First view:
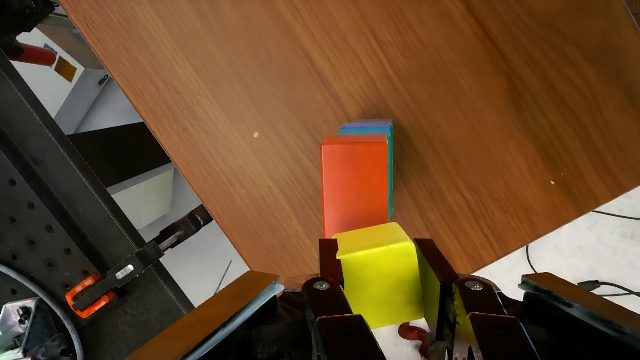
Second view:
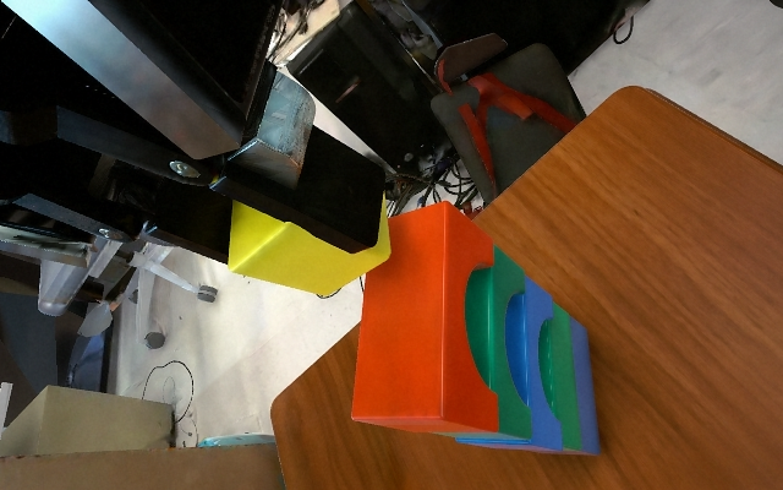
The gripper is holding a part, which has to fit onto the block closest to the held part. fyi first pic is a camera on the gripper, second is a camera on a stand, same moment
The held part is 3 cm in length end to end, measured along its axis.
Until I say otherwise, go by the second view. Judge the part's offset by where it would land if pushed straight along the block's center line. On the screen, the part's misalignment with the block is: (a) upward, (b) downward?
(a) upward
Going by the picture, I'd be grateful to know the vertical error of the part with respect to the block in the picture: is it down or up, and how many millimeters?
Up, 11 mm
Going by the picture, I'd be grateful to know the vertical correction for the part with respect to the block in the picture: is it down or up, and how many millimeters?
Down, 11 mm
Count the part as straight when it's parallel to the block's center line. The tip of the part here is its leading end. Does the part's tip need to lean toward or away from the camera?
It needs to lean away from the camera.
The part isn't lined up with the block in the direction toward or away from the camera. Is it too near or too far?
Too far
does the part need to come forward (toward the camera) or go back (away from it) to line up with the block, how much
forward, 15 mm
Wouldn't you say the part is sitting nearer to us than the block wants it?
No
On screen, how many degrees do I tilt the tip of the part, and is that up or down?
8.8°, down
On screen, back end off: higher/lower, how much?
Lower, 8.8°
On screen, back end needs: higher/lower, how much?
Higher, 8.8°
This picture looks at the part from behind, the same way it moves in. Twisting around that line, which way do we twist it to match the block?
Clockwise.
